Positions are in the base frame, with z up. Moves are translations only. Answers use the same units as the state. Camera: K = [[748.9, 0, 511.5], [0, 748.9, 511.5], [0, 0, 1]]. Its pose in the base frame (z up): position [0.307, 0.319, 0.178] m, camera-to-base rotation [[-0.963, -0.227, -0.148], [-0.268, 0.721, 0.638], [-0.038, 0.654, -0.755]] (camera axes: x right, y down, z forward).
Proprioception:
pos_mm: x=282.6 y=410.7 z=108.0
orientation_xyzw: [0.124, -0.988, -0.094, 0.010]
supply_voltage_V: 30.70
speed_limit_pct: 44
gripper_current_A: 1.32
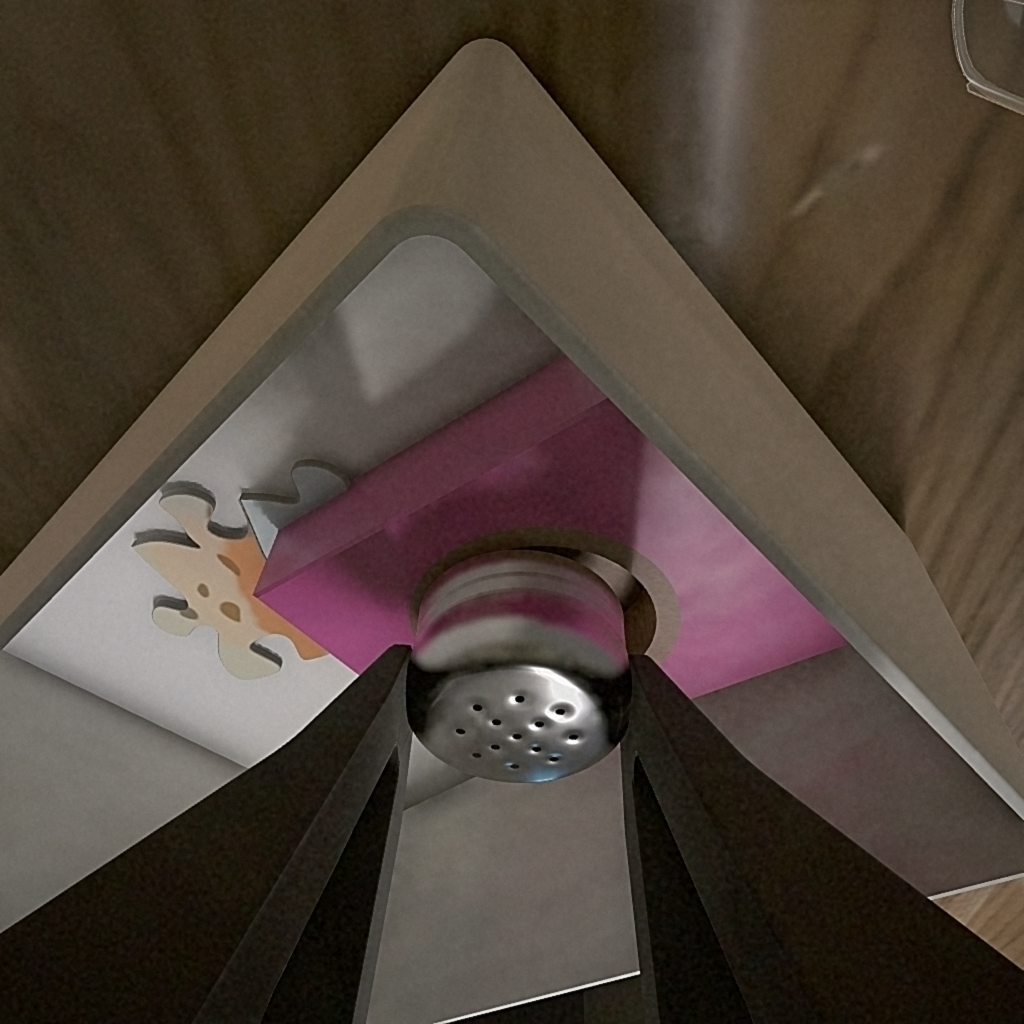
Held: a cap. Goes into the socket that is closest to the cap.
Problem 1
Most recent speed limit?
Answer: 44%
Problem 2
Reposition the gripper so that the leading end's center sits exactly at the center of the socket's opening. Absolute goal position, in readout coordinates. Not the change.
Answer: x=278.4 y=411.5 z=106.5
